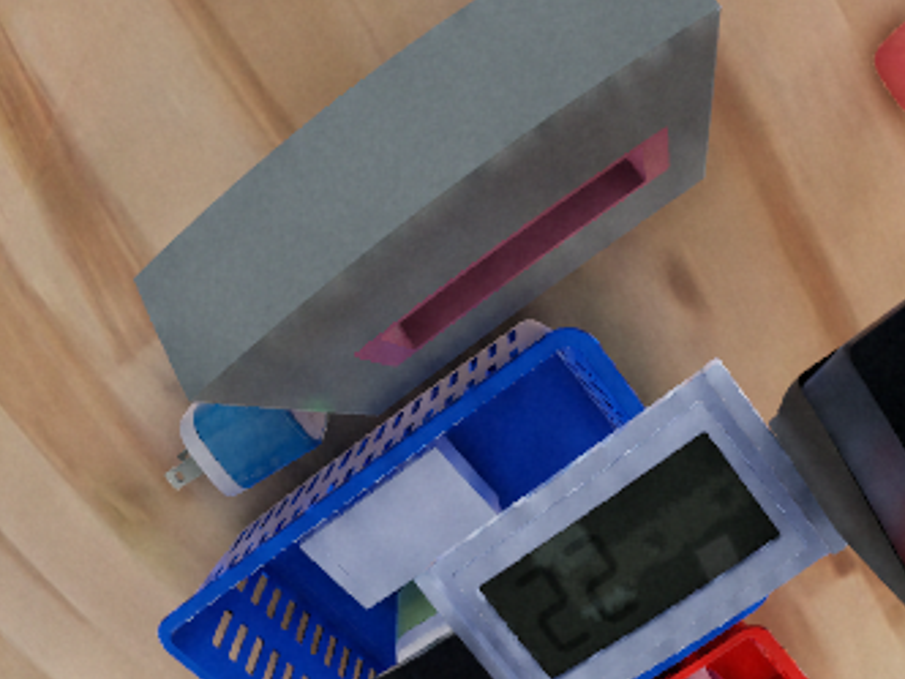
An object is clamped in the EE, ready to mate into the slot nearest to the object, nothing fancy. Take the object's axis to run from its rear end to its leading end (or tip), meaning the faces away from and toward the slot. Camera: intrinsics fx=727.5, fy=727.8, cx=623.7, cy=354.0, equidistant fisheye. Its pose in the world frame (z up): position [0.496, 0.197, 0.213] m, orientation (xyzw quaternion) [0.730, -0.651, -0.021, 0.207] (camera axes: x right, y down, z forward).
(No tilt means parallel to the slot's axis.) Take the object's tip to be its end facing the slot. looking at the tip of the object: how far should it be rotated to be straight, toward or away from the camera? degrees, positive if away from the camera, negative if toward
+5°
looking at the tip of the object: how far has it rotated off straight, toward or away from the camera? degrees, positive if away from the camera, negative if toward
-5°
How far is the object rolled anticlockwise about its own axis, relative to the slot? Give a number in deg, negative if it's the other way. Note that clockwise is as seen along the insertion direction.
+7
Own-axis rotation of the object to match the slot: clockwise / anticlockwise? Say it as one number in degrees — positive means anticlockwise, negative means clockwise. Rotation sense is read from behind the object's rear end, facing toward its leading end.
-7
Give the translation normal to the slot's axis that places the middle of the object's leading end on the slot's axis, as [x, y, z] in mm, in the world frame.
[-3.3, -20.1, -26.4]
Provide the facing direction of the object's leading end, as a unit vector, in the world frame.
[0.66, 0.61, -0.43]
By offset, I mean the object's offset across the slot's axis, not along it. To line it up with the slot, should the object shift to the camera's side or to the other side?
the other side
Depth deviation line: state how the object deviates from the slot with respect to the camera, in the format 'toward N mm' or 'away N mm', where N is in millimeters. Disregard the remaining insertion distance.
toward 29.5 mm
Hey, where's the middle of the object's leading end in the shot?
[563, 470]
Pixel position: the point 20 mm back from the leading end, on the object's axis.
[640, 571]
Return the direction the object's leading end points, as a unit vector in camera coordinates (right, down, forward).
[-0.59, -0.81, 0.03]
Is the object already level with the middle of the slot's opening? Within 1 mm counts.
No
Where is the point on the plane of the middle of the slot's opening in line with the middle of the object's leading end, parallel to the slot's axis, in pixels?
[418, 255]
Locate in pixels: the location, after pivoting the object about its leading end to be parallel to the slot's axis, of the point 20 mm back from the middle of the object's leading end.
[639, 574]
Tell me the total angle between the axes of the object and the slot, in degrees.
6
